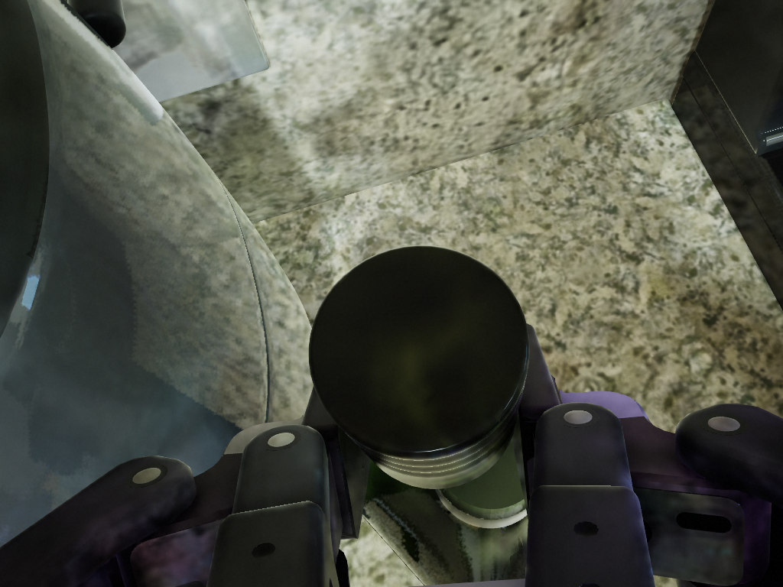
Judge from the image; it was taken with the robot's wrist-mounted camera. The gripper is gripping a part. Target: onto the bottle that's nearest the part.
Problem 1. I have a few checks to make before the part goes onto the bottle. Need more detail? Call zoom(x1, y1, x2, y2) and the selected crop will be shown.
zoom(290, 257, 620, 587)
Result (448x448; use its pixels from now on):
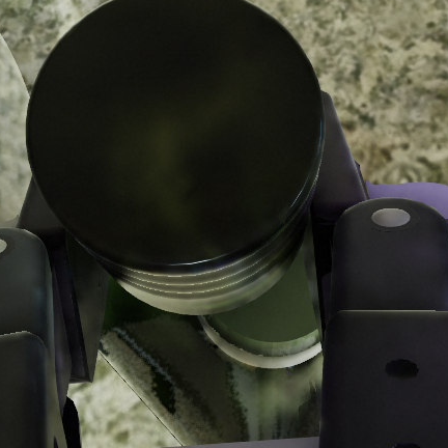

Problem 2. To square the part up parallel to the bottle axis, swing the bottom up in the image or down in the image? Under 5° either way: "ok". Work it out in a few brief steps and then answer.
Bottom at [195, 199]
30 mm back along its center line: [178, 139]
If it were straight, that would be at [180, 133]
The difference has a component of 6.1 px down in the image
At about 8.85 px/mm, that's 6.1 / 8.85 = 0.7 mm
Its top leans asin(0.7 / 30) = 1° that way, so its bottom points up in the image
Final answer: ok

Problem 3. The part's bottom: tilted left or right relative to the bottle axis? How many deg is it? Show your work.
Bottom at [195, 199]
30 mm back along its center line: [178, 139]
If it were straight, that would be at [180, 133]
The difference has a component of 2.7 px left
At about 9.23 px/mm, that's 2.7 / 9.23 = 0.3 mm
Its top leans asin(0.3 / 30) = 1° that way, so its bottom points right
Final answer: 1° right
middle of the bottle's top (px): [271, 264]
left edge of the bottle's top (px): [195, 266]
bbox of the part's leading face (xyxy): [85, 94, 309, 314]
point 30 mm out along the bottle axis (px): [274, 229]
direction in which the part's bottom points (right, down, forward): [0.12, 0.36, 0.93]

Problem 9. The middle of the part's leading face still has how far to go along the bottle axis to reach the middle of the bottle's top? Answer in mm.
Unclear when looking along the axis: roughly 37 to 56 mm. A side view would help.
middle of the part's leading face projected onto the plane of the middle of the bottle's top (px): [210, 265]
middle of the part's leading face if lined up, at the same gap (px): [276, 198]
